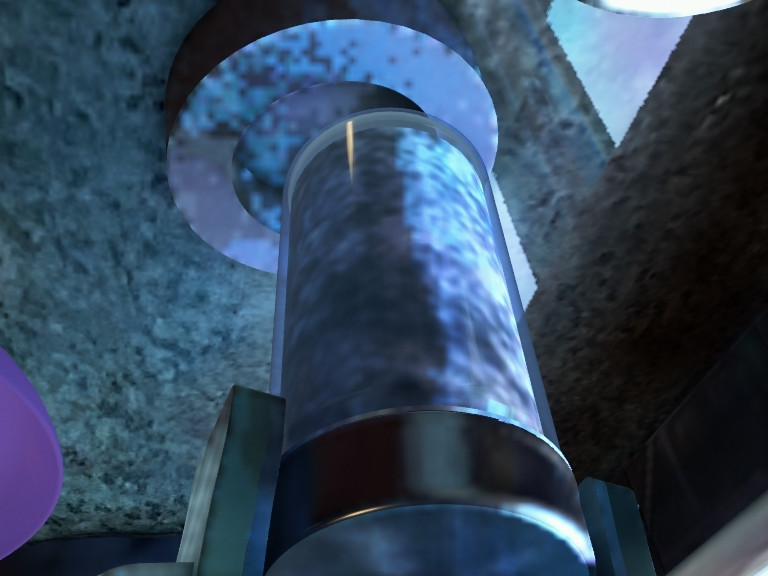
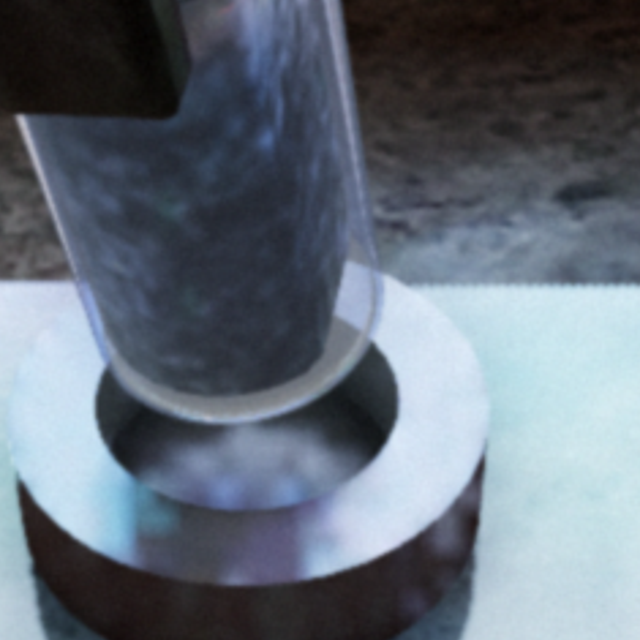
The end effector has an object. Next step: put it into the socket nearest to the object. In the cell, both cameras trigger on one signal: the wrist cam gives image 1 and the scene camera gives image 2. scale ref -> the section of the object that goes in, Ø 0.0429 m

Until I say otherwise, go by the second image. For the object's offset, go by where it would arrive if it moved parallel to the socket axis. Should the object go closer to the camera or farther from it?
Closer
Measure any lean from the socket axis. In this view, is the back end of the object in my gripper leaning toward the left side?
Yes
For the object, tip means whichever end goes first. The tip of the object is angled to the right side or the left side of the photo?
It is angled to the right side.
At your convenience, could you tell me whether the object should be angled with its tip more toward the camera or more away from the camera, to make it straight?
Toward
